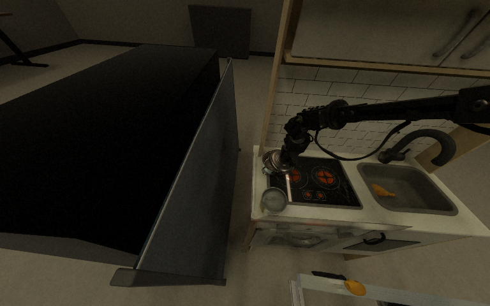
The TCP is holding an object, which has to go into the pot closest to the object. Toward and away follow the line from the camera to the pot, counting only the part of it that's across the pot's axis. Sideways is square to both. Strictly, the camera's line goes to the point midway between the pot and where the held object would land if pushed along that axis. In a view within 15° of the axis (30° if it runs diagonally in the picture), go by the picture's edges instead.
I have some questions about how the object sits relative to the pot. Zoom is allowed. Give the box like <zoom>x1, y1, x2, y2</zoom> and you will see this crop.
<zoom>240, 110, 340, 210</zoom>
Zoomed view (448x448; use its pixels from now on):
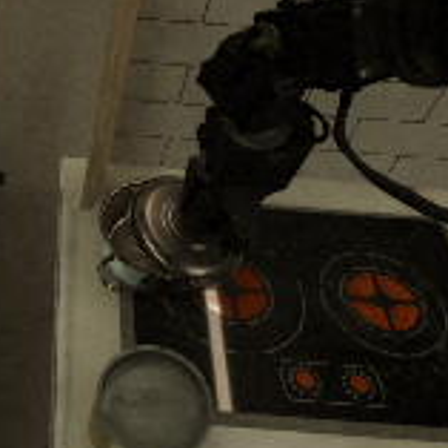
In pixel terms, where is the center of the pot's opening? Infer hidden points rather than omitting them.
(165, 225)
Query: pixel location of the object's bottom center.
(186, 229)
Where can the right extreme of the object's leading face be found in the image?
(243, 259)
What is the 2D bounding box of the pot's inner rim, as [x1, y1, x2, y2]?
[104, 180, 227, 277]
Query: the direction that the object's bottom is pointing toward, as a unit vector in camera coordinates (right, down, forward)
[-0.25, 0.55, 0.79]
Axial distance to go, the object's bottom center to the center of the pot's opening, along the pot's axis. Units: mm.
Can't tell exactly from this far: probably 3 to 54 mm. A closer look would help.
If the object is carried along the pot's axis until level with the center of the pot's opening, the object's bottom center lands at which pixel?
(181, 243)
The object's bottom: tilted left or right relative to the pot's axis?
Left
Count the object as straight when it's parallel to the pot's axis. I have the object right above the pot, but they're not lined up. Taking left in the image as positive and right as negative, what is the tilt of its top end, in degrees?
-14°
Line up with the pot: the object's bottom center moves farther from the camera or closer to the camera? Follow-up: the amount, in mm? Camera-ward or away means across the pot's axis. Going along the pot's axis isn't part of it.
Hard to tell from this view: probably between 9.0 mm farther and 21.0 mm farther. I'd look again from closer, or from another side.
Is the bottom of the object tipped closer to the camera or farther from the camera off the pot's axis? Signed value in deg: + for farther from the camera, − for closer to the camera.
2
